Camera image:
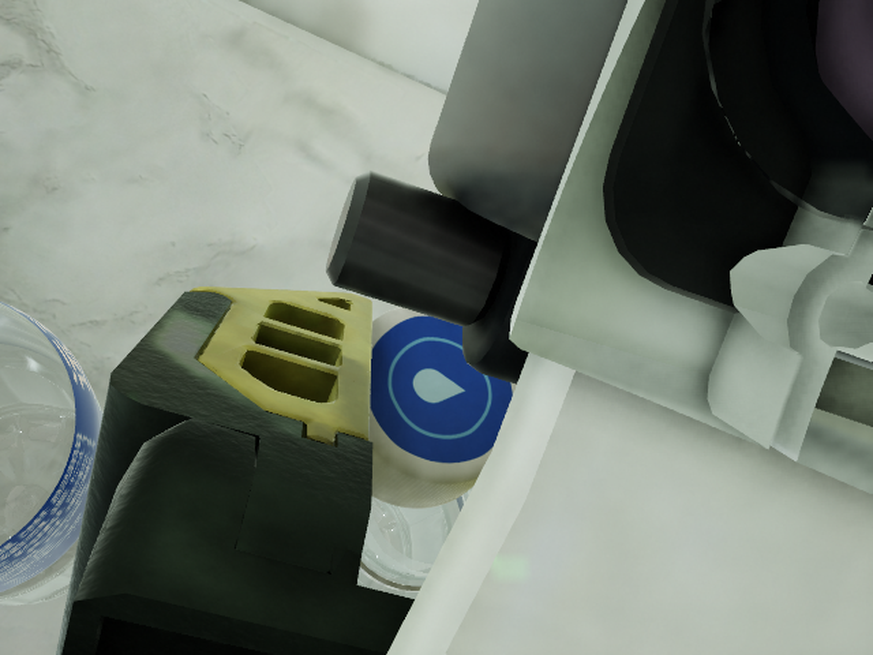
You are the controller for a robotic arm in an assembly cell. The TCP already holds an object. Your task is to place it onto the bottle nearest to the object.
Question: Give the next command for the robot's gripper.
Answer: Swing the object's tail end 5° left and 7° down in the image, pivoting on its leading end. Move the object 6 mm right and 12 mm down in the image. Then guide it straight on.
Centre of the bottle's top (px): (436, 495)
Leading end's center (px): (410, 419)
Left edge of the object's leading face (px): (321, 411)
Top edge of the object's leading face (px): (407, 337)
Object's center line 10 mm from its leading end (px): (429, 398)
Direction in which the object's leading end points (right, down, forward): [-0.34, 0.42, 0.84]
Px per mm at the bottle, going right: 5.6
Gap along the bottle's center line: 4 mm
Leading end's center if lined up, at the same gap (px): (441, 492)
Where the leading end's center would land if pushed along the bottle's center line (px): (405, 423)
